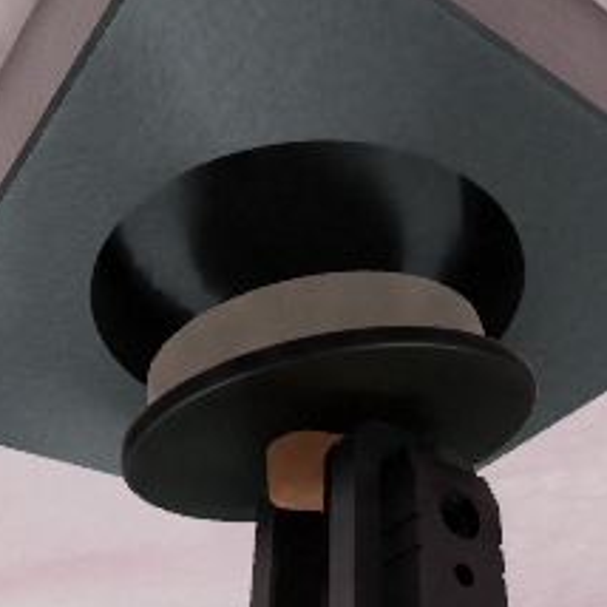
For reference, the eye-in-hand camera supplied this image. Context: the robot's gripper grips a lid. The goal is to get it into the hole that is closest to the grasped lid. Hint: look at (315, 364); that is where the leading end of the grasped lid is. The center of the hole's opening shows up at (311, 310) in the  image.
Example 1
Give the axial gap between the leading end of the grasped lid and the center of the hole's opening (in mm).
4.5 mm
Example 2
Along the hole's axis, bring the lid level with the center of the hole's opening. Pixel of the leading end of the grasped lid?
(313, 340)
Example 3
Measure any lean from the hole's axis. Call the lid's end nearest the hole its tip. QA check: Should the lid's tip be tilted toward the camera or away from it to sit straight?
The tip should be tilted 9° away from the camera.
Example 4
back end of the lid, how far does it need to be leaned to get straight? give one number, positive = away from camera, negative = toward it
-9°
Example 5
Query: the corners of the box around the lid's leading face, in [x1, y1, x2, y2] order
[146, 268, 479, 436]
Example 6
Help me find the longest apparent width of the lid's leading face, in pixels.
338 px
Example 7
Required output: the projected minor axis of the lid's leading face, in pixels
157 px
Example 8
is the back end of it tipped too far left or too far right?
right
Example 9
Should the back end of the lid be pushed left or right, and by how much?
Left, 6°
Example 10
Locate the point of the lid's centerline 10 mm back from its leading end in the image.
(328, 426)
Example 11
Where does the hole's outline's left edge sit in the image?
(97, 330)
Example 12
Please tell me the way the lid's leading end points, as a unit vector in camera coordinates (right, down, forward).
[-0.19, -0.92, 0.35]
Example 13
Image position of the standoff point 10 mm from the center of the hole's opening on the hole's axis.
(316, 367)
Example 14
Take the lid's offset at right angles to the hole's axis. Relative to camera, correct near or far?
Near
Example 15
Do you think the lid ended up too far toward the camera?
No
